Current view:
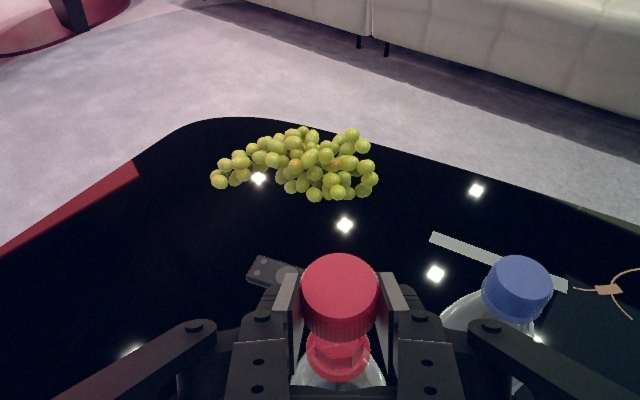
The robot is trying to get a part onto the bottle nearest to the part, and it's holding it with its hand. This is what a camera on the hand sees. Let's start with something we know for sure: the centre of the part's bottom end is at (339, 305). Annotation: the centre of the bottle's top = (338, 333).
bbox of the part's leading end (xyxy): [301, 272, 378, 343]
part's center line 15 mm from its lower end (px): (339, 284)
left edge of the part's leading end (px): (300, 304)
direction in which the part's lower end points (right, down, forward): [0.04, 0.69, 0.72]
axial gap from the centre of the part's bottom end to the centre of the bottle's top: 34 mm
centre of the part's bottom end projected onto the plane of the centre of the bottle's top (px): (338, 342)
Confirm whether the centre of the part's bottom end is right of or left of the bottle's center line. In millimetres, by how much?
0 mm
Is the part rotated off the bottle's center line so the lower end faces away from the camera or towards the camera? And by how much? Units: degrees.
away, 1°
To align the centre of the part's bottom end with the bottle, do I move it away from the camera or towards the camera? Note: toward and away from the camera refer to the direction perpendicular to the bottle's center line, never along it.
away
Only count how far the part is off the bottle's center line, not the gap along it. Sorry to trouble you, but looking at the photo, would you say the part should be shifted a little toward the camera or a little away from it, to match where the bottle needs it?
away
